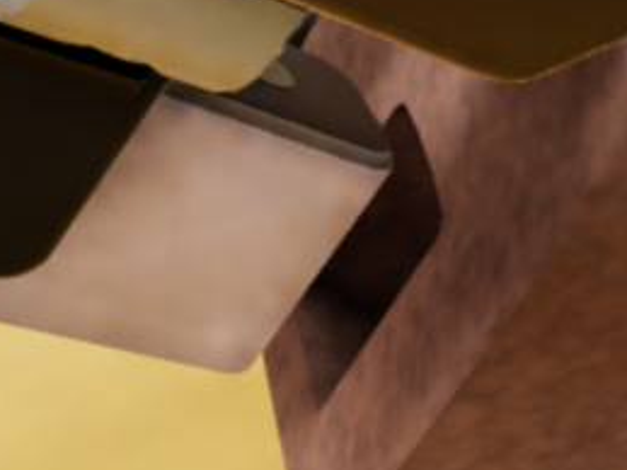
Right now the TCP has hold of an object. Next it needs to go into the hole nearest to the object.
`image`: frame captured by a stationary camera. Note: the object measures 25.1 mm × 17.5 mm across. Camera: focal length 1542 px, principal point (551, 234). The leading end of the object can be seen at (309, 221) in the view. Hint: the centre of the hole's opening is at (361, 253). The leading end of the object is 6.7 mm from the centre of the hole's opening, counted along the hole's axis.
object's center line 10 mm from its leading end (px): (216, 192)
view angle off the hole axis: 64.1°
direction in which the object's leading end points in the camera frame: [0.70, 0.25, 0.67]
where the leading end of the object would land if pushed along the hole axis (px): (373, 237)
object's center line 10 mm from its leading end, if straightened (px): (206, 196)
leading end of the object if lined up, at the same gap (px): (296, 238)
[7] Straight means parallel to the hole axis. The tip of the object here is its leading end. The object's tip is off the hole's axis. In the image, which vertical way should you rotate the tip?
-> Up
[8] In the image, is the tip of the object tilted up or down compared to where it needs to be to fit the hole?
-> down
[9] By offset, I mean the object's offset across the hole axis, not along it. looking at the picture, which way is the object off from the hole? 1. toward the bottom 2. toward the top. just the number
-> 2
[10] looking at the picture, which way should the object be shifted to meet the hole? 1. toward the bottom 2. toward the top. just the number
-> 1
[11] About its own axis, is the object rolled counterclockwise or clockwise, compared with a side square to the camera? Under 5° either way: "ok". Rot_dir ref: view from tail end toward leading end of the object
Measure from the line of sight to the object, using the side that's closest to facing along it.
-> clockwise
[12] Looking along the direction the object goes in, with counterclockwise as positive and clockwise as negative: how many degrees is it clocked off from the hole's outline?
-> 6.7°
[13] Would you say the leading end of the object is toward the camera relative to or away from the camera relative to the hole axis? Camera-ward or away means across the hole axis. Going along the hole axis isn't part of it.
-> toward
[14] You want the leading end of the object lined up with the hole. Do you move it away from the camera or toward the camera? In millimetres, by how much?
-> 1.8 mm away
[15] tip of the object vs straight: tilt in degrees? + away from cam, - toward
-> +9.7°
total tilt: 10.1°
